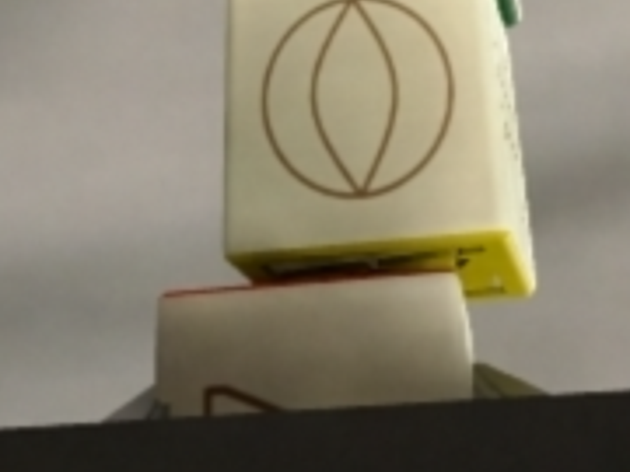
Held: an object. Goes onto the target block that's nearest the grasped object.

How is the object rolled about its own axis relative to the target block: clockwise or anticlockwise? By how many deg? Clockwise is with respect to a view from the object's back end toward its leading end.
Clockwise, 5°
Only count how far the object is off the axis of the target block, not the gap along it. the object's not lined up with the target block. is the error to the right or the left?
to the left
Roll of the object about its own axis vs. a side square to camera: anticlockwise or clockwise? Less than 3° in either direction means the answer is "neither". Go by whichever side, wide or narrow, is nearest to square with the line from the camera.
Anticlockwise
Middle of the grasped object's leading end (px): (323, 307)
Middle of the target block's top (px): (388, 281)
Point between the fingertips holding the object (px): (310, 413)
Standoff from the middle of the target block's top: 2 mm
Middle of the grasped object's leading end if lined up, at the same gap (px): (389, 304)
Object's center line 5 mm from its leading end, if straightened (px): (325, 361)
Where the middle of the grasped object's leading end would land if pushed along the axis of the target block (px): (322, 283)
